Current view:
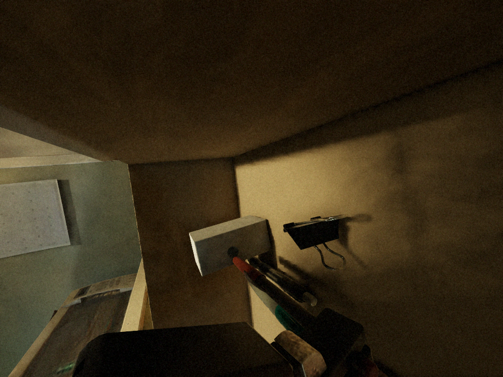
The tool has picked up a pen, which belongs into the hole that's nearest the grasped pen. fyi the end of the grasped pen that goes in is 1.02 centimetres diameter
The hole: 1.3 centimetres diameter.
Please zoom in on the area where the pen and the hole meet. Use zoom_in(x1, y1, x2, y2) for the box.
zoom_in(190, 200, 290, 300)
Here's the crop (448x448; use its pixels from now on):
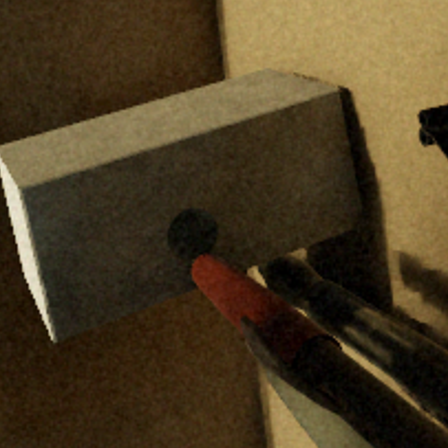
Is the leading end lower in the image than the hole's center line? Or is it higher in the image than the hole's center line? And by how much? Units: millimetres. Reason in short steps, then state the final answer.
Leading end at (205, 268), hole at (192, 234)
Gap along the axis ≈ 8.2 mm
Pushed straight in, it lands at (195, 258)
Its miss has a component of 24.4 px toward the bottom of the picture
Scale that way ≈ 4.07 px/mm
Offset = 24.4 / 4.07 = 6.0 mm
Answer: 6.0 mm lower
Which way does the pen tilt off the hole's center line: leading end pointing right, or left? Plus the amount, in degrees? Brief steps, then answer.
Leading end at (205, 268)
50 mm back along its center line: (304, 351)
If it were straight, that would be at (291, 353)
The difference has a component of 13.2 px right
At about 4.95 px/mm, that's 13.2 / 4.95 = 2.7 mm
Its back end leans asin(2.7 / 50) = 3° that way, so its leading end points left
Answer: 3 degrees left
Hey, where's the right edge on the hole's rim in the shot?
(217, 231)
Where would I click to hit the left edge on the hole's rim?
(167, 237)
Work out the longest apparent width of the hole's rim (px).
55
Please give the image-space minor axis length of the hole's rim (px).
48
